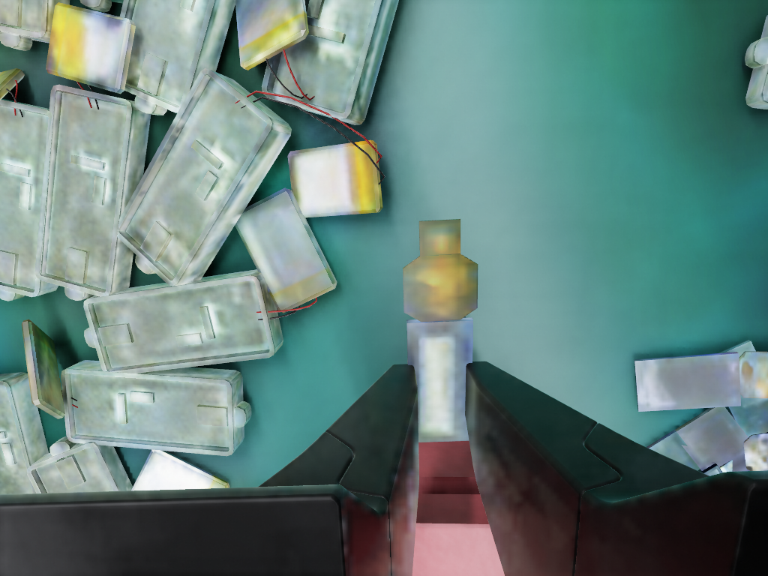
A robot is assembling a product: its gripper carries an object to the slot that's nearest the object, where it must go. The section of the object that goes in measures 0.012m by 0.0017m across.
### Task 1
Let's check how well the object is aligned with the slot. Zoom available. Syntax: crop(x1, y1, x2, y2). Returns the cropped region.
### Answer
crop(260, 116, 720, 576)
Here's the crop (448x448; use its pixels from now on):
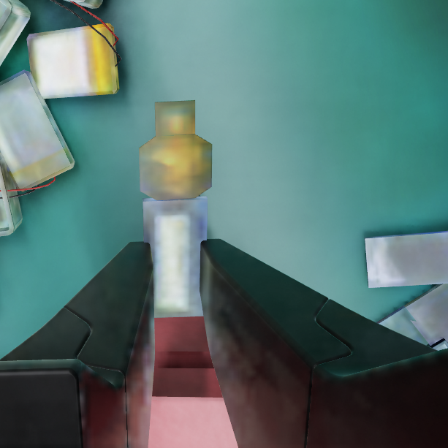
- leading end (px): (174, 315)
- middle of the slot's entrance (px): (176, 359)
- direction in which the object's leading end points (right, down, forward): [0.04, 0.94, 0.35]
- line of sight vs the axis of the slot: 61°
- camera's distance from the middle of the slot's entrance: 13.4 cm
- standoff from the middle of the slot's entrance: 0.017 m
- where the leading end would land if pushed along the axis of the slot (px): (178, 390)
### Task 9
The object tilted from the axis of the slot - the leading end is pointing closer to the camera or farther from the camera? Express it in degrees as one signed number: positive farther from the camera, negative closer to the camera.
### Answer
10
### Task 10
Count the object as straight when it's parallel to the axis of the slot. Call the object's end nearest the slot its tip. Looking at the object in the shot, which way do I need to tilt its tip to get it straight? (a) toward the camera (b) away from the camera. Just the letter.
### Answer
a
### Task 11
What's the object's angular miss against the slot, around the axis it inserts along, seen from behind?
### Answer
7 degrees counterclockwise
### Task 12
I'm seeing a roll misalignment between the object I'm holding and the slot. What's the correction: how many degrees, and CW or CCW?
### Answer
7° CW
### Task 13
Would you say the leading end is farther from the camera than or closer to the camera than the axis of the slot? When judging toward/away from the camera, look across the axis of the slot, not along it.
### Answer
closer
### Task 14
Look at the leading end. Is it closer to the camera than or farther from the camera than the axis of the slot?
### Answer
closer
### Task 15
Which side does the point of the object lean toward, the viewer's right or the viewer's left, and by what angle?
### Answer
The viewer's left, 2°
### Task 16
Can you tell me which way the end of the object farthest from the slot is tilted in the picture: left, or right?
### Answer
Right
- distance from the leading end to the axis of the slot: 0.012 m
